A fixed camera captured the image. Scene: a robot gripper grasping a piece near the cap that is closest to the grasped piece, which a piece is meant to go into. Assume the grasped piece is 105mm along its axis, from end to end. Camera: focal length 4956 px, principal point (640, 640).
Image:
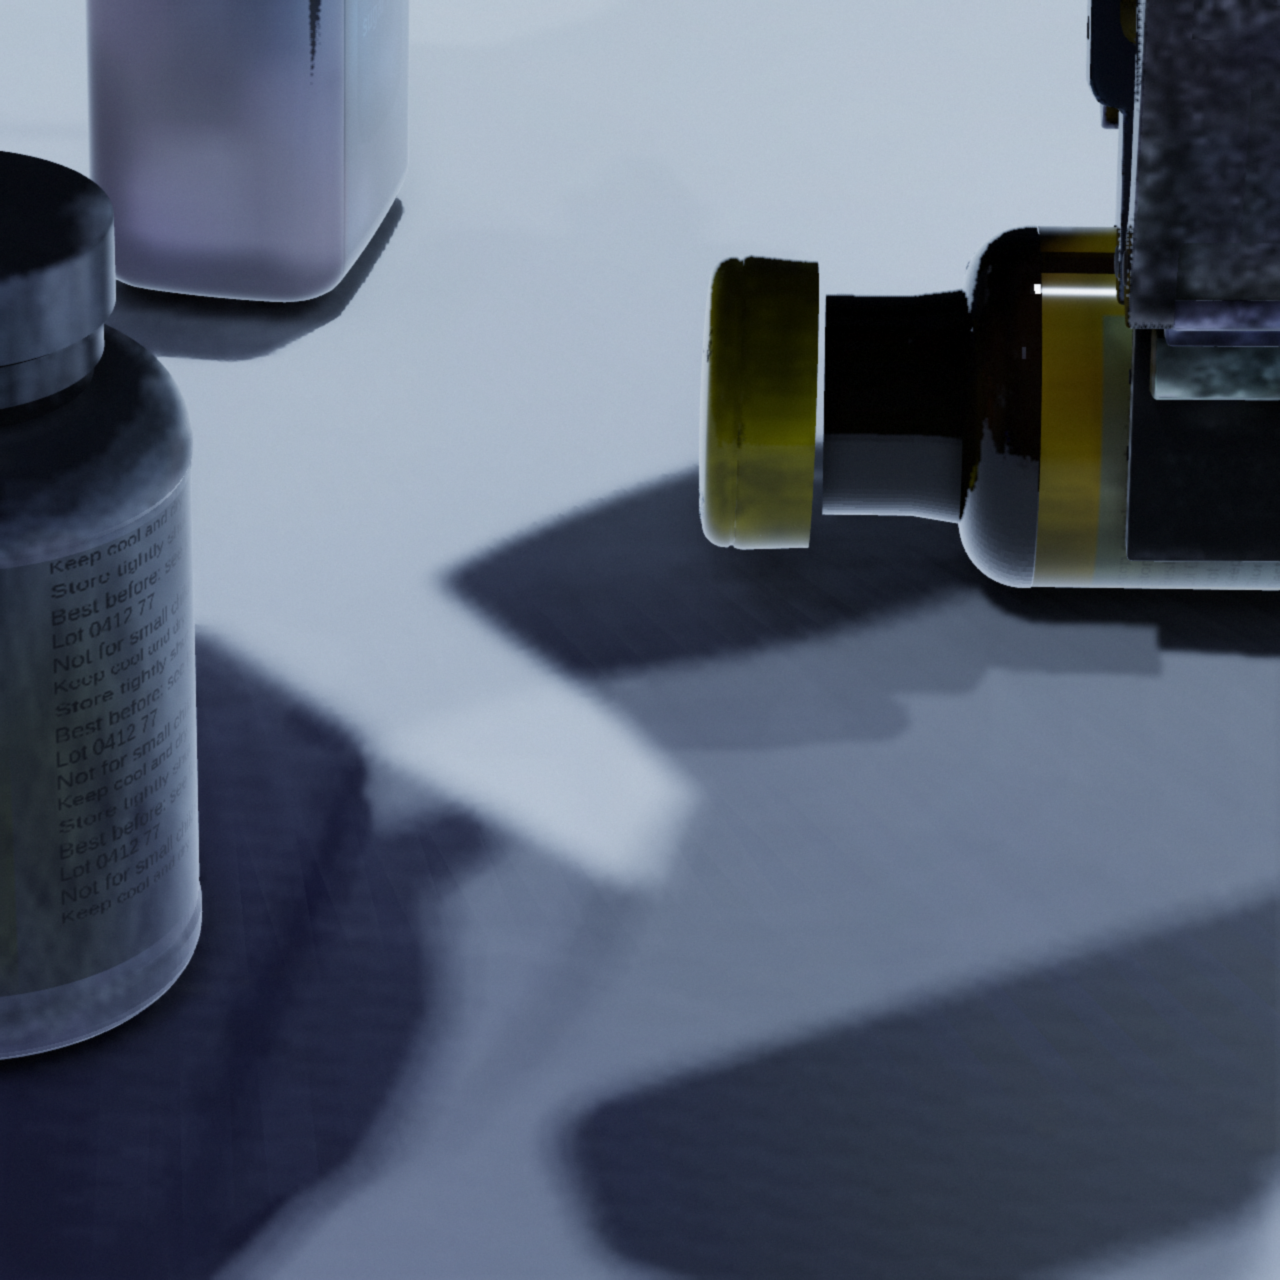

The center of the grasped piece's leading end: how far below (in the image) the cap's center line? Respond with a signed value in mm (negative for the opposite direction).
-0.1
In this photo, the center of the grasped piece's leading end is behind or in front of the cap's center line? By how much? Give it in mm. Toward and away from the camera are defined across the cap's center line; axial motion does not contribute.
Hard to tell from this view: probably between 2.0 mm in front and 20.0 mm behind. A closer look or another angle would help.
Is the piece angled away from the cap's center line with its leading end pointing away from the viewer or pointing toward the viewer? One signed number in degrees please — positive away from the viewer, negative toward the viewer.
2
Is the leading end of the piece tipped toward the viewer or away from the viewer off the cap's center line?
away
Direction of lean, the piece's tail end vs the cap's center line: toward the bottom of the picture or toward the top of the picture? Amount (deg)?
up, 1°
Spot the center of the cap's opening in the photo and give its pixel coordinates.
(812, 404)
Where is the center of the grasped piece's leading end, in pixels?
(824, 403)
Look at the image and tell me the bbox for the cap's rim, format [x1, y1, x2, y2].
[806, 270, 818, 536]
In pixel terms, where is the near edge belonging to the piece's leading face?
(823, 404)
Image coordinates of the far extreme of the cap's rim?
(809, 404)
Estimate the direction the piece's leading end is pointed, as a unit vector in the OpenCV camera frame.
[-1.00, -0.02, 0.04]
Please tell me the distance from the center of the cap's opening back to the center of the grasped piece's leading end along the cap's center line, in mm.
1.6 mm
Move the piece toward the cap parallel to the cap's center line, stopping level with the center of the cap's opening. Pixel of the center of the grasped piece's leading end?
(812, 403)
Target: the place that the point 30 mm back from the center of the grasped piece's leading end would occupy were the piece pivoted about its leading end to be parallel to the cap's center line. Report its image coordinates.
(1040, 411)
